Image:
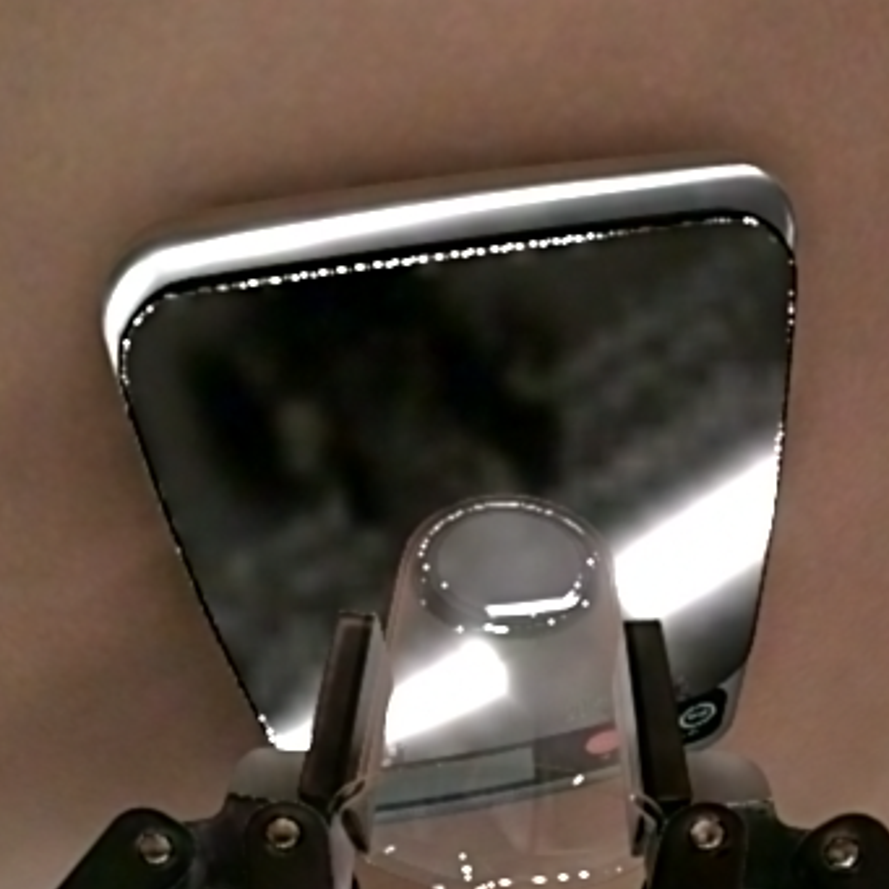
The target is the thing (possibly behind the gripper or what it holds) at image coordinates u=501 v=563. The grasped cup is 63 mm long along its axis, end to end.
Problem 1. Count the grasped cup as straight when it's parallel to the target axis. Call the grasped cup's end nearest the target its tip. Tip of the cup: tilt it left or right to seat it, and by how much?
Left by 14°

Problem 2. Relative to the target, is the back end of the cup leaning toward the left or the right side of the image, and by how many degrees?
Toward the left side, 14 degrees

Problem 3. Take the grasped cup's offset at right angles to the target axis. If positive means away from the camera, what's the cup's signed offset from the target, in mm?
-7 mm

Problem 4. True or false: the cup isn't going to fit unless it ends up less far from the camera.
False
